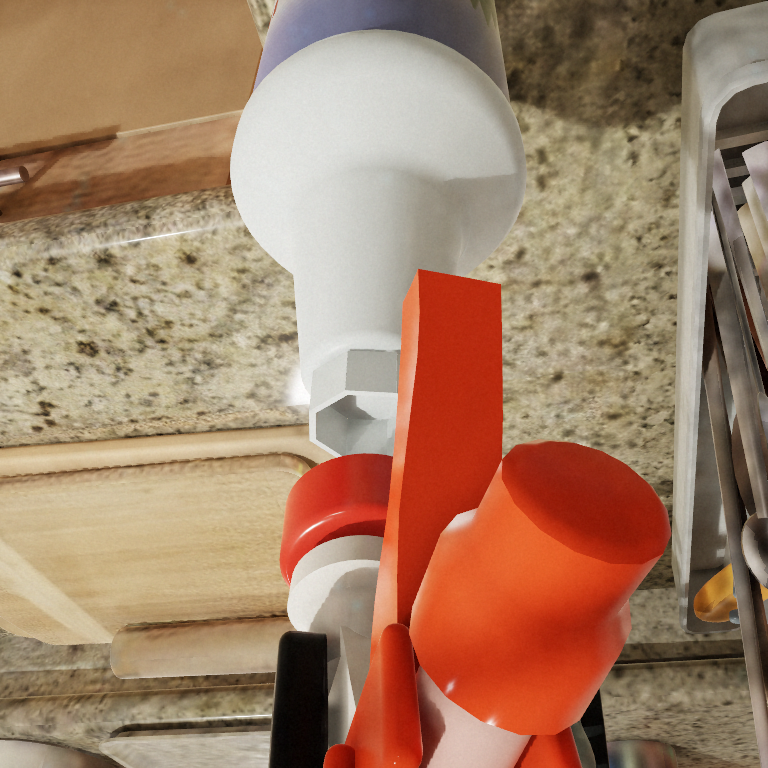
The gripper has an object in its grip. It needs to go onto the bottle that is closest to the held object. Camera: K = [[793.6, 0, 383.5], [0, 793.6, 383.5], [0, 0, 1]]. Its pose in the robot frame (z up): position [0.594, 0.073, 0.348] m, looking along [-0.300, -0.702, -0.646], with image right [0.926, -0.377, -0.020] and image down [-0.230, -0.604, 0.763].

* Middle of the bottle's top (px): [368, 429]
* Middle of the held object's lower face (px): [366, 514]
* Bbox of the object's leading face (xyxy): [284, 453, 447, 569]
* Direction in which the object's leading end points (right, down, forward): [-0.02, -0.59, 0.81]
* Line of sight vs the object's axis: 45.3°
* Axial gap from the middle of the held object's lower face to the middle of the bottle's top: 20.3 mm
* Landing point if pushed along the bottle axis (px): [369, 434]
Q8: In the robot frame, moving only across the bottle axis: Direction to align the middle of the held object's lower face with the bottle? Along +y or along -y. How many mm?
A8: 1.9 mm +y
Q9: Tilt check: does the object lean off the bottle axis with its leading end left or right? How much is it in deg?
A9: 1.8° left
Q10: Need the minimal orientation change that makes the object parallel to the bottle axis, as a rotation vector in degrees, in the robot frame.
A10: [12, -7, 0]
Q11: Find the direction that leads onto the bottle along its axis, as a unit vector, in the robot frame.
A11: [0.00, 0.00, -1.00]
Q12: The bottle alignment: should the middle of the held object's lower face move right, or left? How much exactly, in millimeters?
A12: 0.3 mm left
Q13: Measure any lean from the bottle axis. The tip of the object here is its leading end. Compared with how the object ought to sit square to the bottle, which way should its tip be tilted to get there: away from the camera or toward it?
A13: Toward it
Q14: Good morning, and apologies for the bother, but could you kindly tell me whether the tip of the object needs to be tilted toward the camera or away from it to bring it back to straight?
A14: Toward
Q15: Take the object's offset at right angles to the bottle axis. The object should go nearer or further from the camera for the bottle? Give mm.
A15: Nearer, 2.0 mm.
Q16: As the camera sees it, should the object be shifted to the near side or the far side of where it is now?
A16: the near side
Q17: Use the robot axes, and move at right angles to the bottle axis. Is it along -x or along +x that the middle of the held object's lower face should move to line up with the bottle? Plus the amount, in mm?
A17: 0.5 mm +x
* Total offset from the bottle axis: 2.0 mm
